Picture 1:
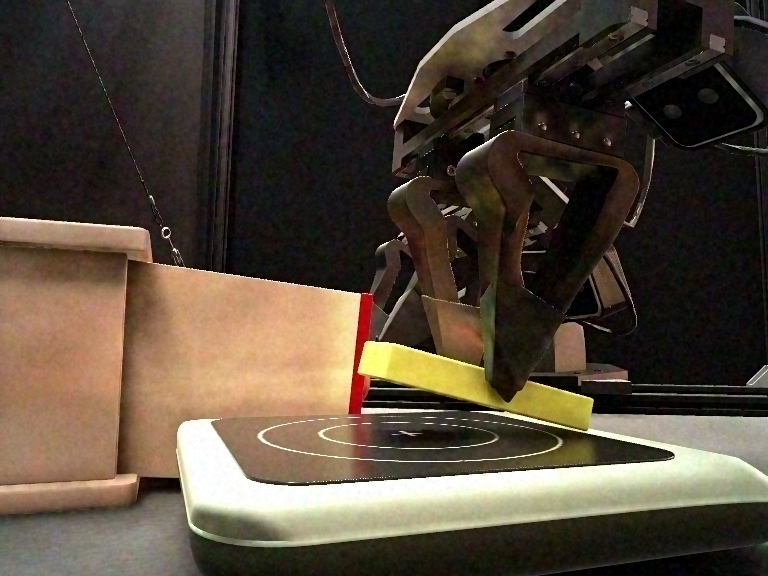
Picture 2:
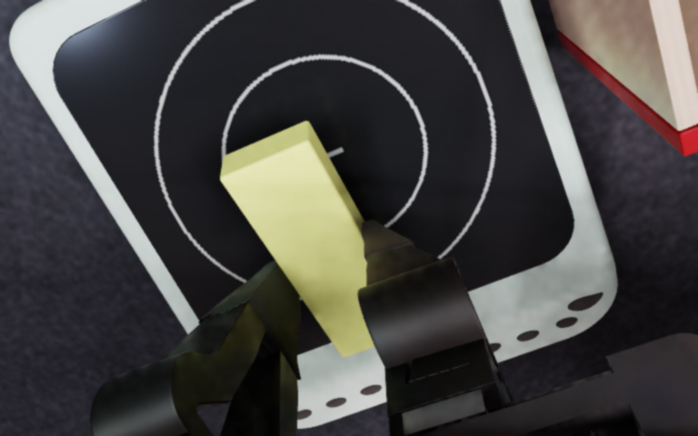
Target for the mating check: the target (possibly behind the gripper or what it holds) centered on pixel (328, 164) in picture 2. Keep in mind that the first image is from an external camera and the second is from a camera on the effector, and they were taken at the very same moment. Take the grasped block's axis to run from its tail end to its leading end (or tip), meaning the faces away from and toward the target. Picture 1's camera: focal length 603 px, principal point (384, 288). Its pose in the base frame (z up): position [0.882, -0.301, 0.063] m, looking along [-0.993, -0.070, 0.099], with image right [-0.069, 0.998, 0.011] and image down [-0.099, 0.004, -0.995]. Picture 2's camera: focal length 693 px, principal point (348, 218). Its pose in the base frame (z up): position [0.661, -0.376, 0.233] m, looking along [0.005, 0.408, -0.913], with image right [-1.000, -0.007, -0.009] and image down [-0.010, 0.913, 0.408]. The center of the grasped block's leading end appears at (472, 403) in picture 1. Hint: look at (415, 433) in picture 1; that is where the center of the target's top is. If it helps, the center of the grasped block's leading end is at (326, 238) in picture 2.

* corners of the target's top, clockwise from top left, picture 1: (185, 417), (496, 408), (750, 456), (213, 494)
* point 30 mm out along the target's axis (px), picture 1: (415, 346)
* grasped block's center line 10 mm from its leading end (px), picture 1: (479, 374)
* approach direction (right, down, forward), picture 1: [-0.01, 1.00, -0.10]
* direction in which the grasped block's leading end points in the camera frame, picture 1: [-0.24, 0.96, -0.15]
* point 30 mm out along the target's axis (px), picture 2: (324, 203)
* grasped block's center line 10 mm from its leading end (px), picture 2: (327, 260)
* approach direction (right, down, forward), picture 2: [0.01, -0.41, 0.91]
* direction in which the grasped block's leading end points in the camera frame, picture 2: [-0.06, -0.60, 0.80]
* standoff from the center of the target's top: 11 mm
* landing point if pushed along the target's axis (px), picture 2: (327, 223)
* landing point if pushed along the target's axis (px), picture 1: (473, 434)

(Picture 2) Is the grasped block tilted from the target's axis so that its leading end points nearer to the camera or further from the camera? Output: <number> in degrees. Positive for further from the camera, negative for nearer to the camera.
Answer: -12.7

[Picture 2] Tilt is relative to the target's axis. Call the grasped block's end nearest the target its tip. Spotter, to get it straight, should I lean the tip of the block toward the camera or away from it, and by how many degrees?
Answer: Away from the camera, 12.7°

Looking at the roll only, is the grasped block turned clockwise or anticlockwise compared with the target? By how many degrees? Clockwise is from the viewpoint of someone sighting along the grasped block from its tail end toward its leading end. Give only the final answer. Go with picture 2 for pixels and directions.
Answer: anticlockwise, 0.4 degrees

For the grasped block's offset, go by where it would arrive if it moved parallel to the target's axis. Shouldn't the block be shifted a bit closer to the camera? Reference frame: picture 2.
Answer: Yes

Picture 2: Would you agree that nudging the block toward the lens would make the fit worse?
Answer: No

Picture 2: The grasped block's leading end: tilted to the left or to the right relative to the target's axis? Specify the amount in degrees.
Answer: left, 5.4 degrees

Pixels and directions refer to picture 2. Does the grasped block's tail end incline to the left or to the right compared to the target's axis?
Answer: right
